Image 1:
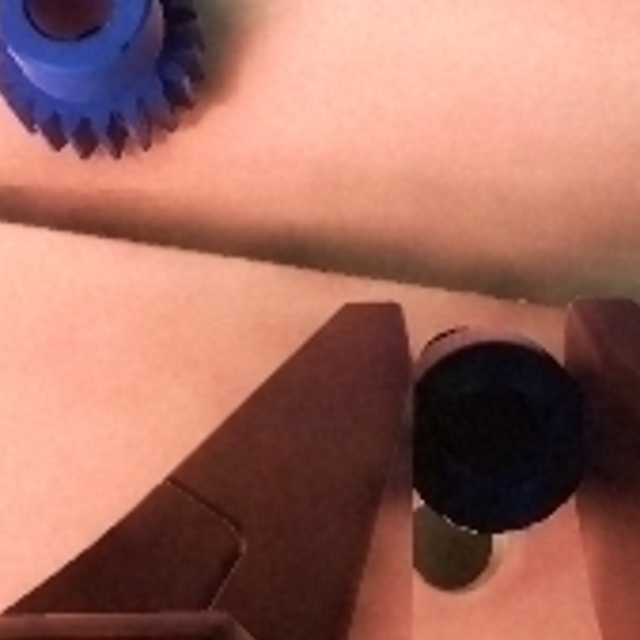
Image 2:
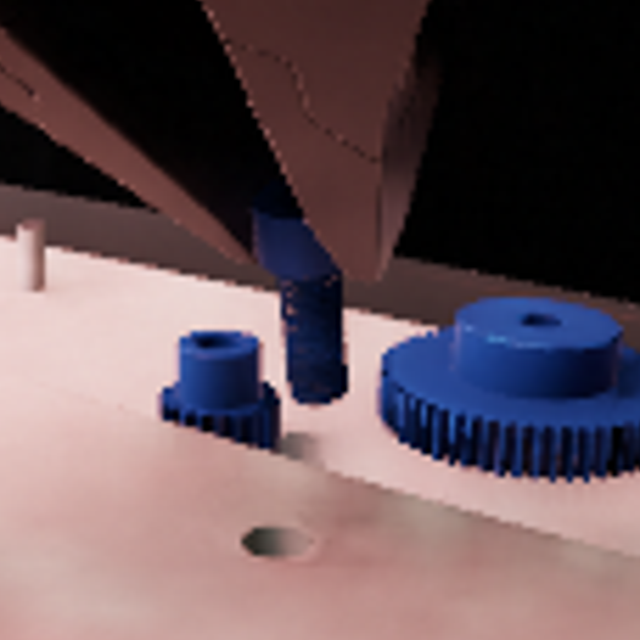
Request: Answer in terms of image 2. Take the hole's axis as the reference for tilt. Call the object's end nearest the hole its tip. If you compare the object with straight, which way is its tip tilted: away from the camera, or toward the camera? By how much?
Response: Away from the camera, 14 degrees
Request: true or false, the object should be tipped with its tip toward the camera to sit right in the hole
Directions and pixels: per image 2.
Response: true
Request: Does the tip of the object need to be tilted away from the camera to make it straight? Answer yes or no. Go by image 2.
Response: no
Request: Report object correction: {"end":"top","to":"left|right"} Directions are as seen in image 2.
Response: {"end":"top","to":"right"}
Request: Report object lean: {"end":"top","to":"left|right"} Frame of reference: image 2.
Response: {"end":"top","to":"left"}
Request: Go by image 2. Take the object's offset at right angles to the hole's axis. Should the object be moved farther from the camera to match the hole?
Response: No
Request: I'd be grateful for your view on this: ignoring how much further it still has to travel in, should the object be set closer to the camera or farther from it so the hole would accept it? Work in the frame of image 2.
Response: closer
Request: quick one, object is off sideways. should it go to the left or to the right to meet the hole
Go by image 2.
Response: to the left
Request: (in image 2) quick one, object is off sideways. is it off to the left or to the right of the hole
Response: to the right
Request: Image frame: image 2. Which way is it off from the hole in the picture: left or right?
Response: Right
